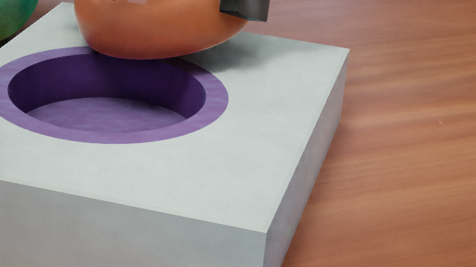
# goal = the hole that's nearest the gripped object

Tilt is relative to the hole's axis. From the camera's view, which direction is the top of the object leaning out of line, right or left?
Left
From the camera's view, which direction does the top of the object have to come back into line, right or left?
Right
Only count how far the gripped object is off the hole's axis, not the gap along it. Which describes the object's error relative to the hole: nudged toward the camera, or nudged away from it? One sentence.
It's nudged away from the camera.
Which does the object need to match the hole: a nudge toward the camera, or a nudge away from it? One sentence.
It needs a nudge toward the camera.
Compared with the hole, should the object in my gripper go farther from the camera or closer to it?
It should go closer to the camera.
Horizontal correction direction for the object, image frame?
left
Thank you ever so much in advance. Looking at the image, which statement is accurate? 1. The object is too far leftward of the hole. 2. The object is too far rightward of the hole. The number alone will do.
2
